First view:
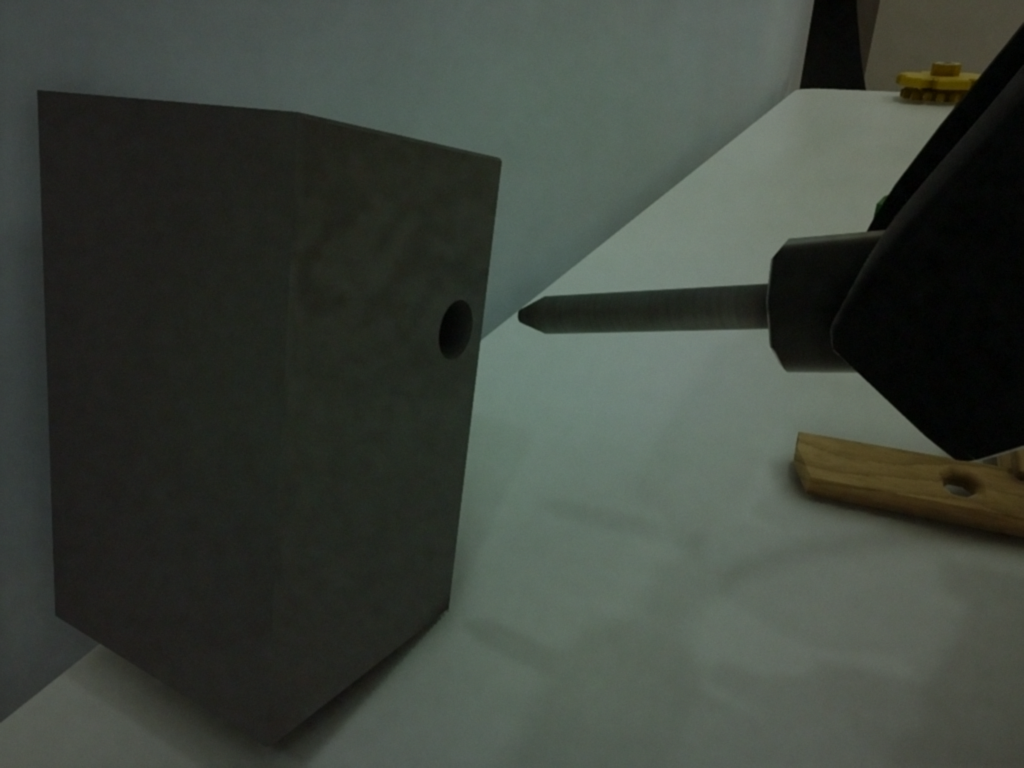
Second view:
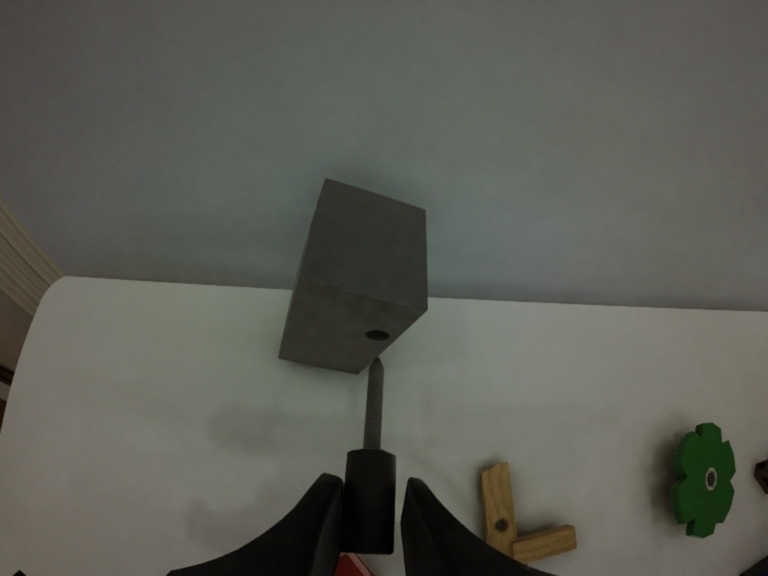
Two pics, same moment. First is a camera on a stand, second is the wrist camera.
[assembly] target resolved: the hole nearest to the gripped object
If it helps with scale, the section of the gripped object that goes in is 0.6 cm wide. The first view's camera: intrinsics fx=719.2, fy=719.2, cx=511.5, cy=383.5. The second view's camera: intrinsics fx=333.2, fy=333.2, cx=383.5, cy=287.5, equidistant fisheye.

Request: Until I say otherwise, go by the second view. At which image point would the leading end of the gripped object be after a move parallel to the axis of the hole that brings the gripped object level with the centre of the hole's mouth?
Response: (379,330)
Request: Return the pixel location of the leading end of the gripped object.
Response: (377,358)
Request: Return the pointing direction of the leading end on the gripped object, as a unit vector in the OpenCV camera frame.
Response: [0.04, -0.69, 0.72]
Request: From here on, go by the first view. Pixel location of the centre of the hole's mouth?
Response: (456,330)
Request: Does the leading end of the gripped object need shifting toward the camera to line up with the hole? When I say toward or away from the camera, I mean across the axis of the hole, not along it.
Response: no
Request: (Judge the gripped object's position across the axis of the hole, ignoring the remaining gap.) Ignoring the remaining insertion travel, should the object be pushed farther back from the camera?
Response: Yes.
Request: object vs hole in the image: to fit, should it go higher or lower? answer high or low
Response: low
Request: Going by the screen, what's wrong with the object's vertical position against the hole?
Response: It's high
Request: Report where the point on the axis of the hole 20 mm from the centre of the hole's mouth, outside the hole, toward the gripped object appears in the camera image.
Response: (561,354)
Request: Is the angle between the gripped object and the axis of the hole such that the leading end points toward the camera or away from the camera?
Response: away
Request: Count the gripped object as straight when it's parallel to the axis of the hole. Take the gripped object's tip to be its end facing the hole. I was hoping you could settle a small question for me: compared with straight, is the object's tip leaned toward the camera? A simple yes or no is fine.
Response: No
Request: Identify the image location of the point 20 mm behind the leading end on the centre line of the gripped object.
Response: (636,311)
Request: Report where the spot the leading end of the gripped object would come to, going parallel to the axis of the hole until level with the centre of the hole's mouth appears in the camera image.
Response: (456,302)
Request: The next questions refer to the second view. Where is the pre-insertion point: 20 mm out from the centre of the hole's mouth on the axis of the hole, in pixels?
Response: (374,380)
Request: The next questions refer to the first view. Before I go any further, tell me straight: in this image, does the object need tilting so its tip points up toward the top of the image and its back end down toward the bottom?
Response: Yes
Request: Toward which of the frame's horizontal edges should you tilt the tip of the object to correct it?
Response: Toward the top edge
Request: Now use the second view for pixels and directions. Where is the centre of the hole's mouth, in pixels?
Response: (377,335)
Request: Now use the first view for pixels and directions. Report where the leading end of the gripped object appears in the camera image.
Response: (519,316)
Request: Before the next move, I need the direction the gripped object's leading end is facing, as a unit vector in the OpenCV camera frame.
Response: [-0.84, -0.02, 0.54]
